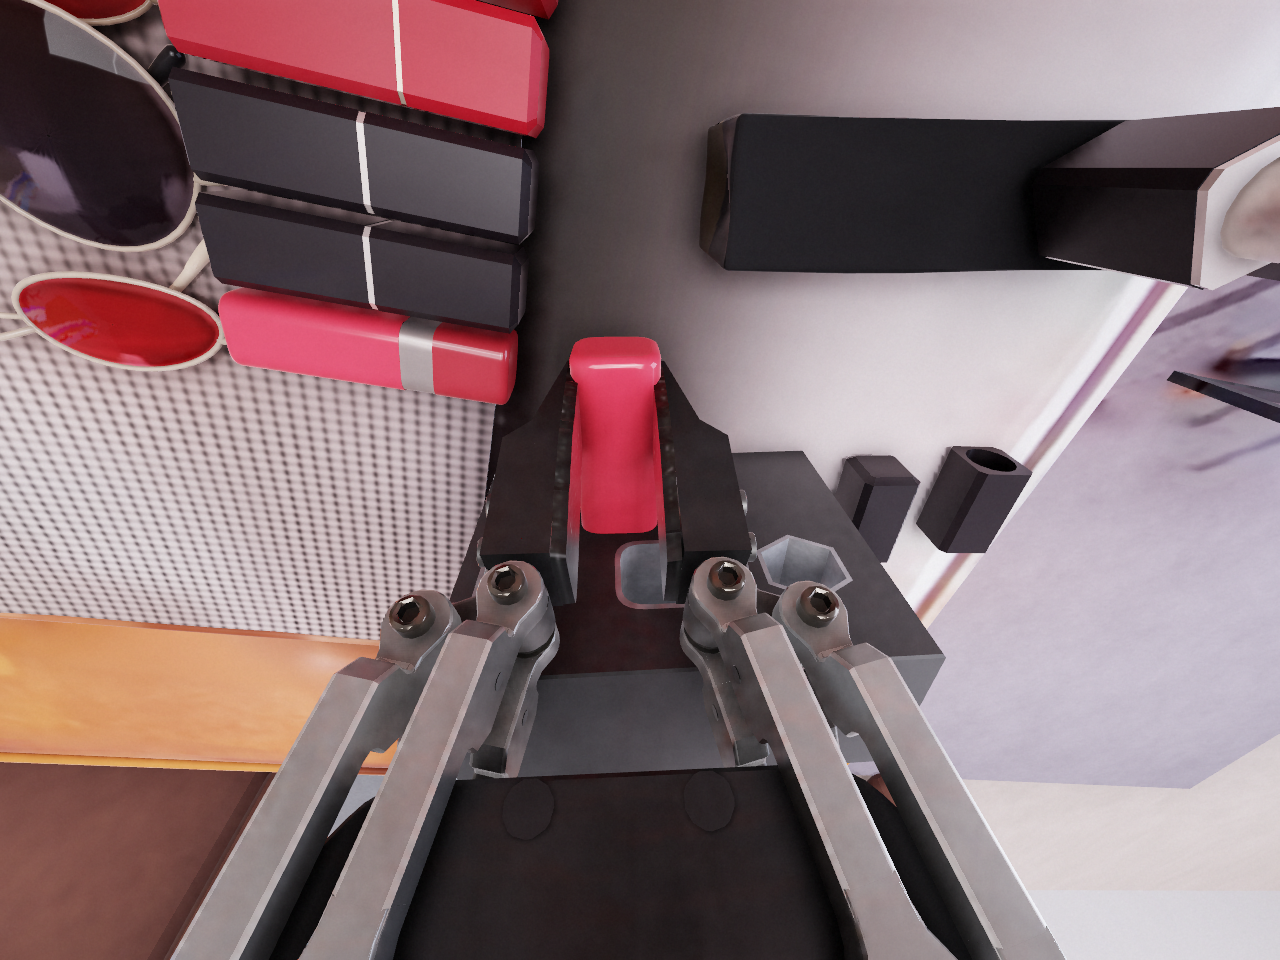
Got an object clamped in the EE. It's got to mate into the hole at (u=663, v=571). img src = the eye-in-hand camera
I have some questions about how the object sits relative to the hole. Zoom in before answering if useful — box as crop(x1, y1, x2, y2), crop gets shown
crop(360, 200, 830, 670)
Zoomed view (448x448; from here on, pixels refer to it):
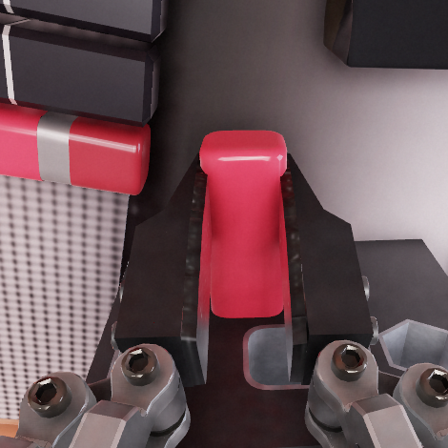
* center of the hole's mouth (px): [289, 353]
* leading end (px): [247, 296]
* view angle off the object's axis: 56°
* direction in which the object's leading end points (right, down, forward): [0.00, 0.86, 0.51]
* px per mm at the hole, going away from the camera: 2.5
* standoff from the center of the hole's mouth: 11.1 mm
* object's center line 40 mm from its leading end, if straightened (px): [243, 165]
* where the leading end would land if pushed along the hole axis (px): [248, 325]
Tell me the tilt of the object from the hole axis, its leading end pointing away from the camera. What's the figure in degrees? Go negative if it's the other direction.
-2
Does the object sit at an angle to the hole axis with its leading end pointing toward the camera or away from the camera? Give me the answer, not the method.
toward
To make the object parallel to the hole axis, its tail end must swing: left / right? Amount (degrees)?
0°
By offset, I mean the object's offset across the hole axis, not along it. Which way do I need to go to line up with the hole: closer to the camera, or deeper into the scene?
Closer to the camera.
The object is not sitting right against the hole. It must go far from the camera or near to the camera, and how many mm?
Near to the camera, by 12.4 mm.
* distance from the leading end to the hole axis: 17.2 mm
